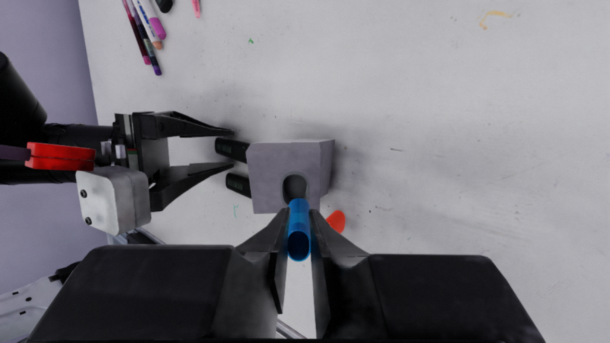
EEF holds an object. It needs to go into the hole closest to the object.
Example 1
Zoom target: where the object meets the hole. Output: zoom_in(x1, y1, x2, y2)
zoom_in(240, 150, 390, 300)
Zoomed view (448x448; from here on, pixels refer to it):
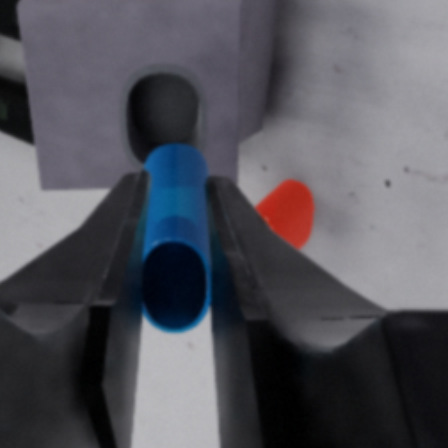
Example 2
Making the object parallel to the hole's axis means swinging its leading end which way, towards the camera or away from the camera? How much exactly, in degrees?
Away, 2°
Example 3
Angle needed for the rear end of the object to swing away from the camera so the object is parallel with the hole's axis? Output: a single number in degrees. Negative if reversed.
-2
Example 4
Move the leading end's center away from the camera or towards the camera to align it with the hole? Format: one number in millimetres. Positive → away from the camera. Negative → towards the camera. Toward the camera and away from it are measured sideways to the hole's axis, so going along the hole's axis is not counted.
5.6
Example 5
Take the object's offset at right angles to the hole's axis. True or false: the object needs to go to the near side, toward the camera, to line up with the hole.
False
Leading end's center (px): (176, 190)
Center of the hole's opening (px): (163, 122)
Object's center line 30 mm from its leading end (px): (174, 285)
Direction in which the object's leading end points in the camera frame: [-0.01, -0.47, 0.88]
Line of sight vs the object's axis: 38°
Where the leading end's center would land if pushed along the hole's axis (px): (176, 106)
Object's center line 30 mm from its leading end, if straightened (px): (176, 280)
